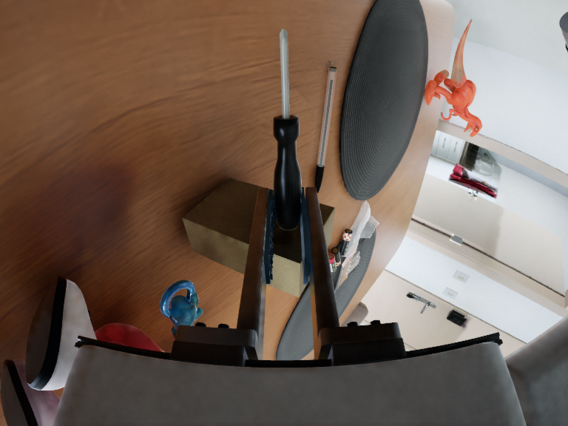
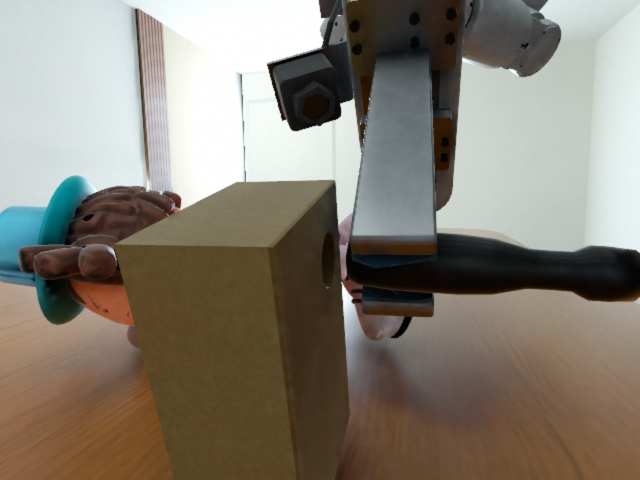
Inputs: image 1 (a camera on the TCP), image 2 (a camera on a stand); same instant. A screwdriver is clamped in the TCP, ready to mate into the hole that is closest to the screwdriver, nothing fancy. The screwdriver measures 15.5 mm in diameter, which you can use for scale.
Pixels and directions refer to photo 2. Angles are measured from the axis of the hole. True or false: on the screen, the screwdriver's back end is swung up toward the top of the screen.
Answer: False
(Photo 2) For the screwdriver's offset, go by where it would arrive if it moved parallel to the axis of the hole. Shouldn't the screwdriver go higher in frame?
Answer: No
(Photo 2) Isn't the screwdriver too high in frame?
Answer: Yes
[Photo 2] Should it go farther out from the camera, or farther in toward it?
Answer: Farther out from the camera, 4.6 mm.
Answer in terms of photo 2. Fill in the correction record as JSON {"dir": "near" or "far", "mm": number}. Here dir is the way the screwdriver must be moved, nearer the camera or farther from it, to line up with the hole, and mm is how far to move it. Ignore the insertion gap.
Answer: {"dir": "far", "mm": 4.6}
